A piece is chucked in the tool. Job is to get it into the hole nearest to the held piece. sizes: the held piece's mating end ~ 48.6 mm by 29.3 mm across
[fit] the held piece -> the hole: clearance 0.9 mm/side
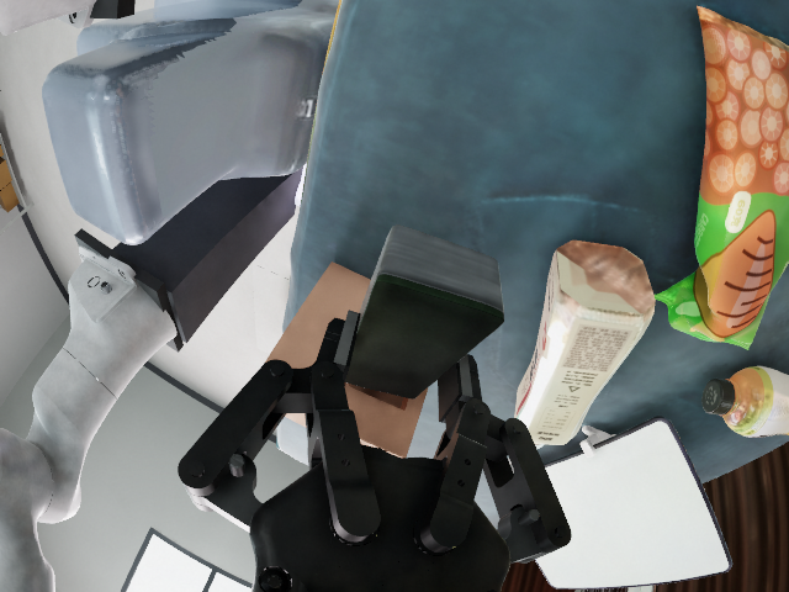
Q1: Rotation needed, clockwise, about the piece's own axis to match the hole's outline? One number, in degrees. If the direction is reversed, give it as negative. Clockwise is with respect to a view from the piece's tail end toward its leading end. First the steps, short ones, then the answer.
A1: Across its leading end, its midline runs from [345, 360] to [415, 379]
Matched to the hole, that would run from [347, 354] to [414, 385]
So it's rolled about 10° anticlockwise
Answer: 10

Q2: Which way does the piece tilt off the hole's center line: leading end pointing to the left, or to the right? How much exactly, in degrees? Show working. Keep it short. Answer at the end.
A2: Leading end at [381, 370]
50 mm back along its center line: [403, 338]
If it were straight, that would be at [409, 329]
The difference has a component of 6.1 px to the left
At about 1.87 px/mm, that's 6.1 / 1.87 = 3.3 mm
Its tail end leans asin(3.3 / 50) = 4° that way, so its leading end points to the right
Answer: 4 deg right

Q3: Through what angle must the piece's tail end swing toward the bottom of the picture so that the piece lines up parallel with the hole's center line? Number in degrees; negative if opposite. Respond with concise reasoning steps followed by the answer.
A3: Leading end at [381, 370]
50 mm back along its center line: [403, 338]
If it were straight, that would be at [409, 329]
The difference has a component of 9.5 px toward the bottom of the picture
At about 1.65 px/mm, that's 9.5 / 1.65 = 5.8 mm
Its tail end leans asin(5.8 / 50) = 7° that way, so its leading end points toward the top of the picture
Answer: -7
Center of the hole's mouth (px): [376, 375]
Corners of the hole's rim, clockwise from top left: [350, 340], [417, 372], [404, 411], [331, 377]
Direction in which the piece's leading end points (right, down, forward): [-0.26, 0.51, 0.82]
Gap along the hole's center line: 7.6 mm
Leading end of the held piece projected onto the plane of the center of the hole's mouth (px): [377, 375]
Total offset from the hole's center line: 0.7 mm
